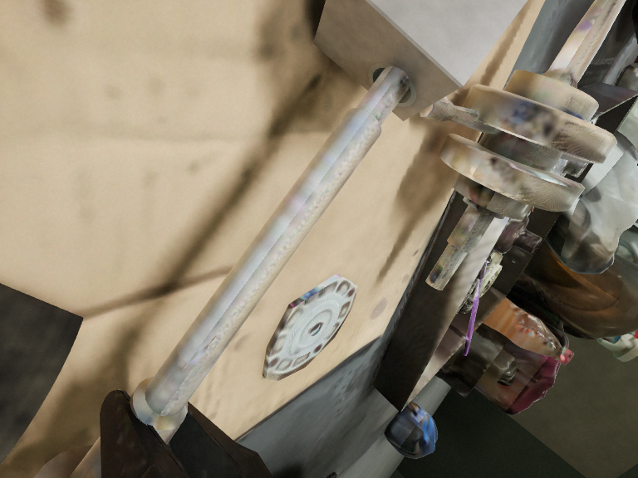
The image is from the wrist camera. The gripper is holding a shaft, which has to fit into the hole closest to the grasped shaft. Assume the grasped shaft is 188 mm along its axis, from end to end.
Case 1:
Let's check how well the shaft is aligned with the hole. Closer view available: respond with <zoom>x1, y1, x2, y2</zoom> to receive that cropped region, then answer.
<zoom>240, 20, 490, 270</zoom>
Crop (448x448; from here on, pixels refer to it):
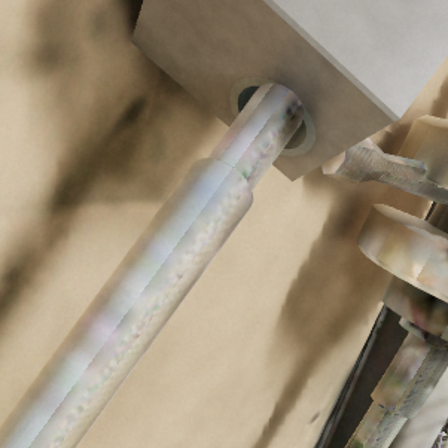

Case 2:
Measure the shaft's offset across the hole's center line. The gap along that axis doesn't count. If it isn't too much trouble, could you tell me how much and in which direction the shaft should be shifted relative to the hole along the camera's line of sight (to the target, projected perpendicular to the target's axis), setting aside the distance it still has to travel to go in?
7.0 mm away from the camera

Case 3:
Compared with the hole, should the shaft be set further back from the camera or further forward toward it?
Further back

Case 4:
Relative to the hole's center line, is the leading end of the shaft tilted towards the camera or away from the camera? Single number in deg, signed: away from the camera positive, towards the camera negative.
1

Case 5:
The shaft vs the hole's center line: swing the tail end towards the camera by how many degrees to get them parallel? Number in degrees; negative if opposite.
-1
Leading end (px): (279, 106)
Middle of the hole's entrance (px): (271, 119)
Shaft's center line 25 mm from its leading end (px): (190, 228)
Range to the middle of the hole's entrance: 12.5 cm
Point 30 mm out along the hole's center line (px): (168, 255)
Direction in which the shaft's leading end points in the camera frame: [0.58, -0.81, 0.02]
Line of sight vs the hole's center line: 65°

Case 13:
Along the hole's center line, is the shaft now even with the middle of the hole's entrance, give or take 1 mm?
Yes
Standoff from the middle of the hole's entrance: 0.8 mm
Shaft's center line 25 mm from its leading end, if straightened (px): (188, 228)
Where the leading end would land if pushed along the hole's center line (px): (281, 103)
